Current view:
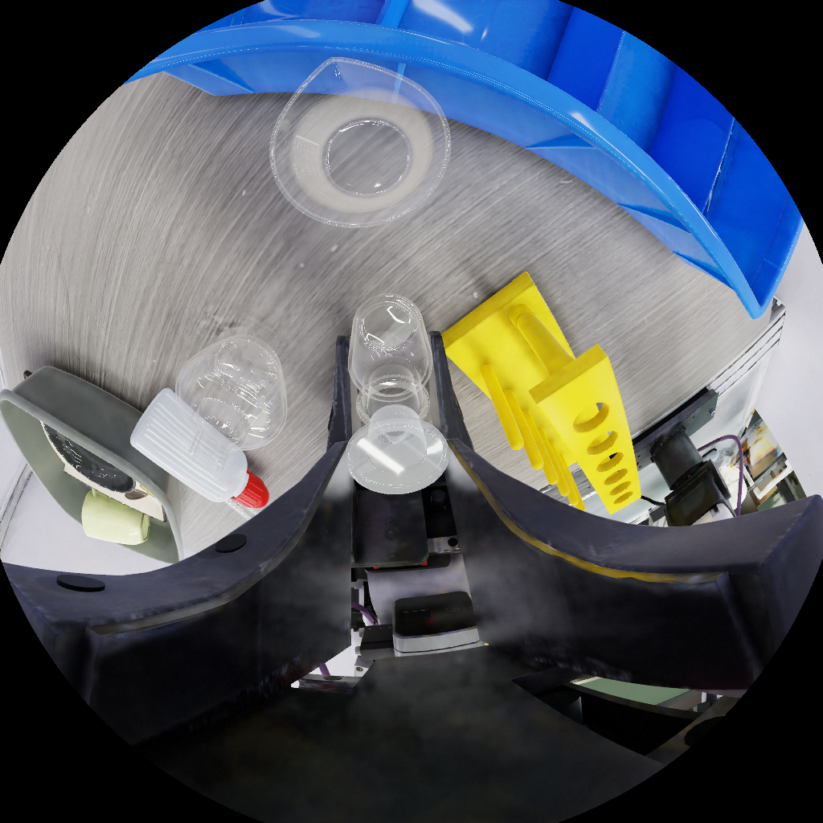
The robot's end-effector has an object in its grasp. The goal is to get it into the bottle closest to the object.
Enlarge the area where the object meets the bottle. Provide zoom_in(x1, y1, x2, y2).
zoom_in(280, 370, 440, 530)
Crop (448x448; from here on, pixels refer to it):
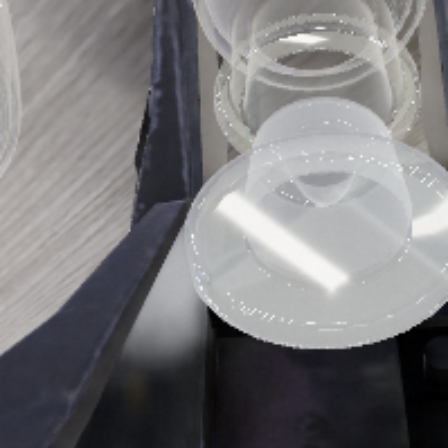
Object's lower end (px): (322, 154)
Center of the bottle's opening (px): (318, 109)
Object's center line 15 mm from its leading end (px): (327, 223)
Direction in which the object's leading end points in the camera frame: [-0.09, -0.59, 0.80]
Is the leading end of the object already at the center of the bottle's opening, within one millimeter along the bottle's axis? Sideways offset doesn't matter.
No
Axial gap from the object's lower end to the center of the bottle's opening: 0.98 cm
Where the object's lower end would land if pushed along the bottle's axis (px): (319, 109)
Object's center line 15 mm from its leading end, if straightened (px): (328, 234)
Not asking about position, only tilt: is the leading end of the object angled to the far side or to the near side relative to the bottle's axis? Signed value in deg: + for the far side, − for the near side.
+8.6
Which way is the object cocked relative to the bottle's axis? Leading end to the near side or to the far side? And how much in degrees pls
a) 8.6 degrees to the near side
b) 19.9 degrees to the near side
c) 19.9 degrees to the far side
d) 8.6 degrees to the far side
d
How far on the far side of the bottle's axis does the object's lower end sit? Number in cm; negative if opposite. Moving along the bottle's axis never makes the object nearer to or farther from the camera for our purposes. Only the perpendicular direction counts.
+0.01
